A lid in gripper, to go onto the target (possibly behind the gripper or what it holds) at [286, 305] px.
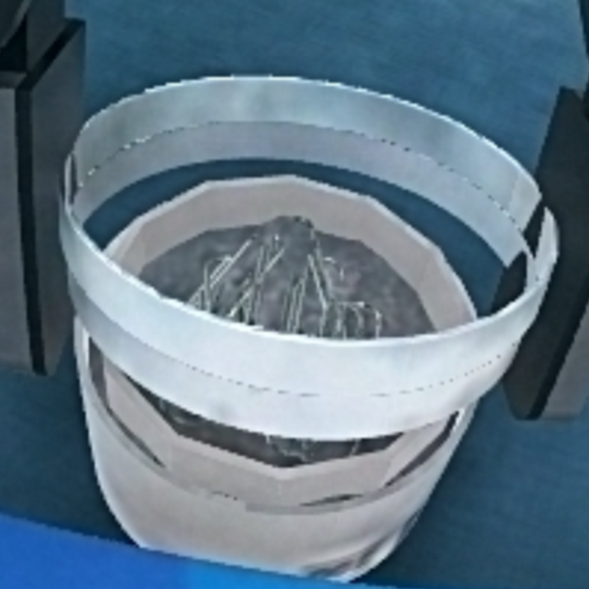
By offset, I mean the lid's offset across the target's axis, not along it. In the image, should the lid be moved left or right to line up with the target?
Left
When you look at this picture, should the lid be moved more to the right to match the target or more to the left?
left
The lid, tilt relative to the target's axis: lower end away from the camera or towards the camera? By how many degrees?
towards, 13.3°
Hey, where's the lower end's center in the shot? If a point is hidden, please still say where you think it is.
(299, 268)
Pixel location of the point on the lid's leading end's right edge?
(520, 301)
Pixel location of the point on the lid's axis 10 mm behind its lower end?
(310, 200)
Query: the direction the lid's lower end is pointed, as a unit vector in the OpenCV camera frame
[-0.16, 0.89, 0.42]
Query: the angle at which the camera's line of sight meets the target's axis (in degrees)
38.6°
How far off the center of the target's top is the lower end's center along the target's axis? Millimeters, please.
7.7 mm
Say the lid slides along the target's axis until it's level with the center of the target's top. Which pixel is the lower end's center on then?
(292, 306)
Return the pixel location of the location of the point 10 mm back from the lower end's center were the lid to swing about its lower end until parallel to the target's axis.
(309, 212)
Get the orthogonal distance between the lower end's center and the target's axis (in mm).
0.8 mm
